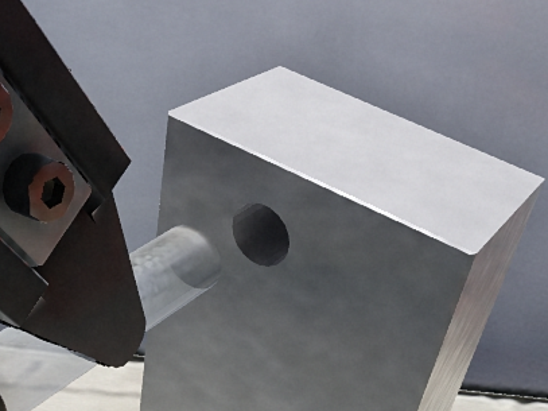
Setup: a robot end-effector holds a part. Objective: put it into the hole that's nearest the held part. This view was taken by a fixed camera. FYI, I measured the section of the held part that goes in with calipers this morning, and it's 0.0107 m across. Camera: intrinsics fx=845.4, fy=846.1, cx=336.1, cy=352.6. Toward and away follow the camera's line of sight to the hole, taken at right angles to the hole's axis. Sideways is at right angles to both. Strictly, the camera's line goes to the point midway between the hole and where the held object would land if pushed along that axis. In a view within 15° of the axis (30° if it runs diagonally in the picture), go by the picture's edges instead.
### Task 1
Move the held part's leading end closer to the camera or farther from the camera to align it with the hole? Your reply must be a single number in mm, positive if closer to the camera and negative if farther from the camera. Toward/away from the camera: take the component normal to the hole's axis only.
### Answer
1
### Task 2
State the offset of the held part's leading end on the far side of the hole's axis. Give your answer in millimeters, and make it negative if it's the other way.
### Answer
1
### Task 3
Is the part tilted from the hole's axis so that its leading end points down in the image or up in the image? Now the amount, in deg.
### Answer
0 degrees
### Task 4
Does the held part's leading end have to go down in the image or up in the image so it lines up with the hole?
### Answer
down
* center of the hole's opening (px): (260, 235)
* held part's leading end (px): (192, 257)
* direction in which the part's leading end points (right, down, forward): [0.47, -0.47, 0.75]
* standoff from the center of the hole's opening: 16 mm
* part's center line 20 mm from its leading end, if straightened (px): (106, 312)
